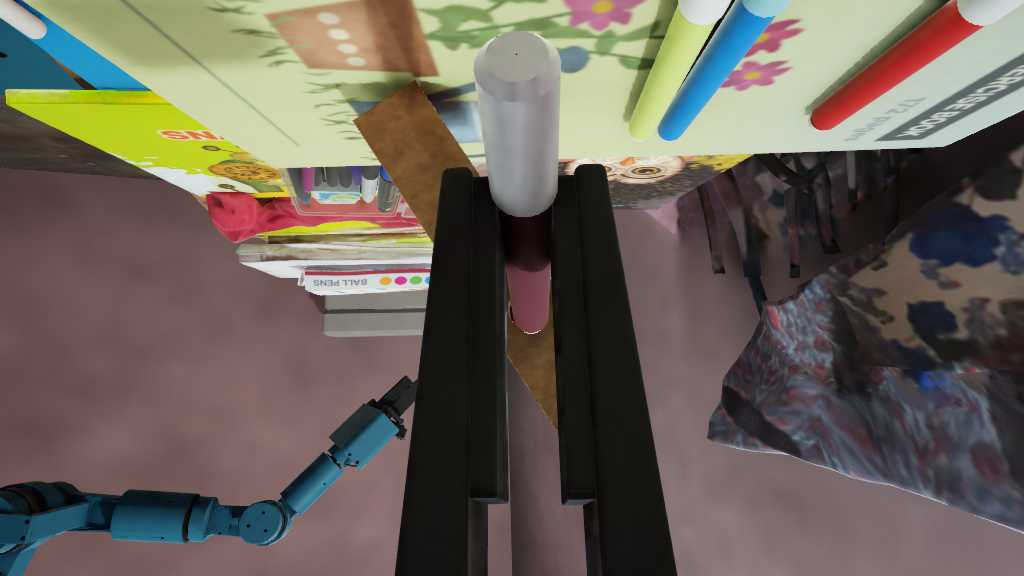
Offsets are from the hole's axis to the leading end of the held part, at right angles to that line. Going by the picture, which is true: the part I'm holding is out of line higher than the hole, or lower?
lower
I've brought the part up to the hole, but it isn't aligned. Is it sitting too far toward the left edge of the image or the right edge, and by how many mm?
The right edge, 1 mm
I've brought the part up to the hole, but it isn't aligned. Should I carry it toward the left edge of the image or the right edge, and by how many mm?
The left edge, 1 mm
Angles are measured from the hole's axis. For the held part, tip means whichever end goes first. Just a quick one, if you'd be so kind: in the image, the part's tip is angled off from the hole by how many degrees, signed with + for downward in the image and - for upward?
+15°
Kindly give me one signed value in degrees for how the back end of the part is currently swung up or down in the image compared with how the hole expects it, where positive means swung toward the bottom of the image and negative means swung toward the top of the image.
-15°
